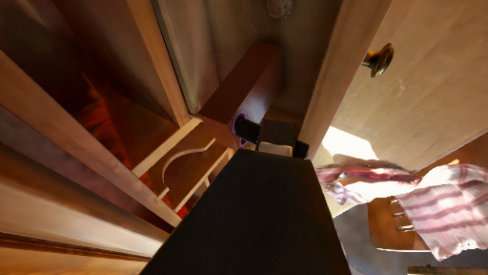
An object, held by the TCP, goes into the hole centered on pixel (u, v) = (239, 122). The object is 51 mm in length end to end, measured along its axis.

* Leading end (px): [239, 126]
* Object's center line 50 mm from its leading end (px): [307, 153]
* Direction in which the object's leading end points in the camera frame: [-0.87, -0.36, 0.34]
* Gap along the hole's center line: 6 mm
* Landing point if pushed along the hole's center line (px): [233, 124]
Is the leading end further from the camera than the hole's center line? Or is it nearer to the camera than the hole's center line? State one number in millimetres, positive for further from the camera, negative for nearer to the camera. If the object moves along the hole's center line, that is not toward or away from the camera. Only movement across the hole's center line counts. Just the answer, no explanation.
-8
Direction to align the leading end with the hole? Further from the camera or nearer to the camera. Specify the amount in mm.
Further, 8 mm
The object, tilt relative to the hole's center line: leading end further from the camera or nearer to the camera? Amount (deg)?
Nearer, 5°
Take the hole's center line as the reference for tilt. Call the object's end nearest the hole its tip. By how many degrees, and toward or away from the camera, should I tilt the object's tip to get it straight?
5 degrees, away from the camera.
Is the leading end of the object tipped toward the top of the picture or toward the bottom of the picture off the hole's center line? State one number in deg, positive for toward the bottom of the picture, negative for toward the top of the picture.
-1
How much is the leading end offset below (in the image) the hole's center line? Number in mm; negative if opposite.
+3
